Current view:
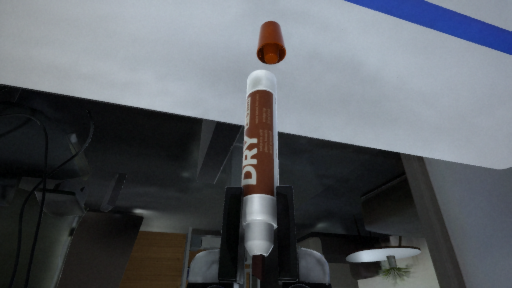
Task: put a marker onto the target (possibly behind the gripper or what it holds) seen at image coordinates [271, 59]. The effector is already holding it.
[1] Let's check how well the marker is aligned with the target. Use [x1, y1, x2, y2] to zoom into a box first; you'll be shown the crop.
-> [210, 50, 310, 150]
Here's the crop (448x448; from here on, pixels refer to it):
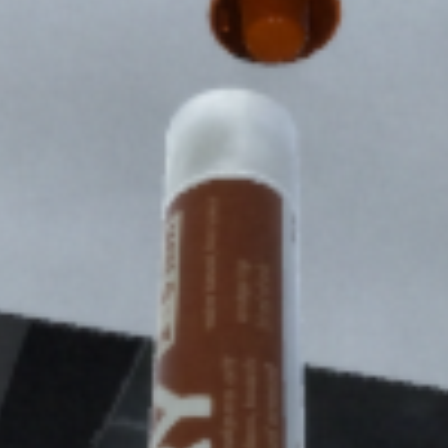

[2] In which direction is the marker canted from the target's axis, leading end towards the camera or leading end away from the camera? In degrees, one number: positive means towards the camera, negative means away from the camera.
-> -6

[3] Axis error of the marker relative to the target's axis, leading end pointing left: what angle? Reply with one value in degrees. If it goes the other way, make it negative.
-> -1

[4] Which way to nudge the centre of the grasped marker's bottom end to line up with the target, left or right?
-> Right

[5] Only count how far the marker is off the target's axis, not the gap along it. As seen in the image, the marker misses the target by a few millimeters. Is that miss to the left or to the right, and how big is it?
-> To the left, 6.4 mm

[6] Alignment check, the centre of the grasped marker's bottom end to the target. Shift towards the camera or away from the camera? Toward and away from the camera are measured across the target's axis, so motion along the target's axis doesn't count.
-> Towards

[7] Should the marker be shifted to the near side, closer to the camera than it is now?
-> Yes
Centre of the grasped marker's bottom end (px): (232, 137)
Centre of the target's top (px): (275, 43)
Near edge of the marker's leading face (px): (229, 85)
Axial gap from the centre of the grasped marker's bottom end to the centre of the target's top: 15.4 mm
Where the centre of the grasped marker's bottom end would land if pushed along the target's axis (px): (230, 55)
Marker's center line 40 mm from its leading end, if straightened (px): (235, 385)
